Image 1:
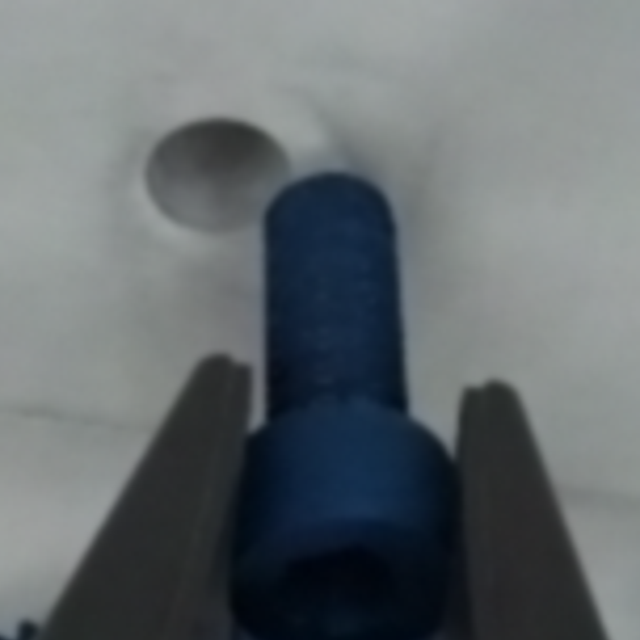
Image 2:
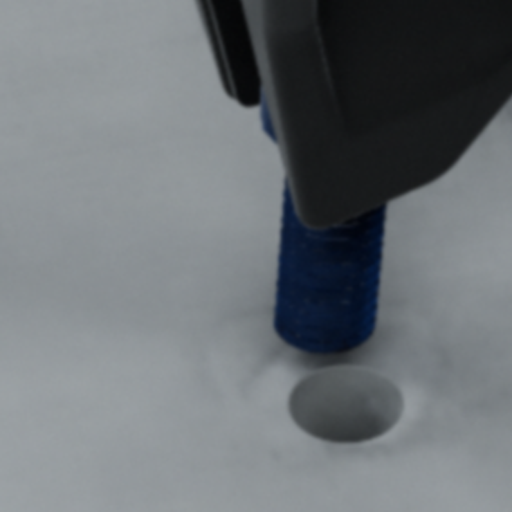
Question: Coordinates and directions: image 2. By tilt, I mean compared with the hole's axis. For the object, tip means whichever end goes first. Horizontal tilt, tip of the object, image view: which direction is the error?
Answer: Left
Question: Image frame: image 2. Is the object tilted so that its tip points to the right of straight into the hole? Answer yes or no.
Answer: no
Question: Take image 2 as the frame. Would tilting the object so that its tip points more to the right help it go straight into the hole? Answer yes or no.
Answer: yes
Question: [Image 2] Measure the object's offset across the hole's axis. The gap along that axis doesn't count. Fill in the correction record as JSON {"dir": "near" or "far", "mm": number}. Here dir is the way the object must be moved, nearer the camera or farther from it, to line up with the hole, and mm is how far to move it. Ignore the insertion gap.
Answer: {"dir": "near", "mm": 6.7}
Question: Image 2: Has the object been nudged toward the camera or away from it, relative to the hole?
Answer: Away from it
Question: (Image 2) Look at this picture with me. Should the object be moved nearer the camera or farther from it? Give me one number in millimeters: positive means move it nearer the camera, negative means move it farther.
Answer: +6.7 mm
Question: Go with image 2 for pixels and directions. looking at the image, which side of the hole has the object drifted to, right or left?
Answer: left
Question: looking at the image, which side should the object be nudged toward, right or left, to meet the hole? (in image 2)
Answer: right
